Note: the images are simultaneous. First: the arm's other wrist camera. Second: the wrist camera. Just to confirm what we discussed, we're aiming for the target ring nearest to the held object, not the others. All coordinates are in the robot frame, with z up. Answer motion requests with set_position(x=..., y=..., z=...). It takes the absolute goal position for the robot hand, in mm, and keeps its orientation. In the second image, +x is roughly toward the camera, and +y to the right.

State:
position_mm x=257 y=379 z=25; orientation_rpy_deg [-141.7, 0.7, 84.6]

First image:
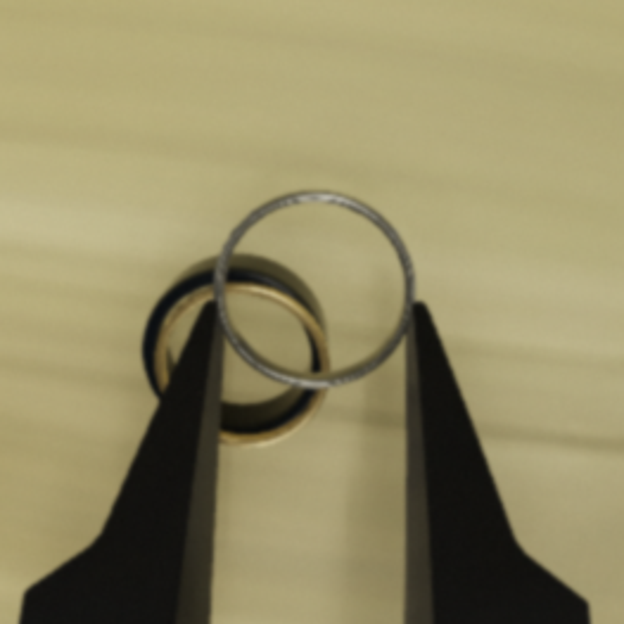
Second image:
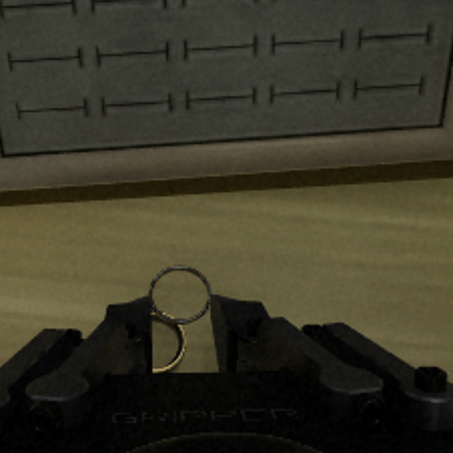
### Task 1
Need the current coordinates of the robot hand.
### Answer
x=257 y=379 z=25
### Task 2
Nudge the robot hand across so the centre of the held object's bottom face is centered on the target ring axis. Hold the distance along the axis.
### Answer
set_position(x=269, y=369, z=25)
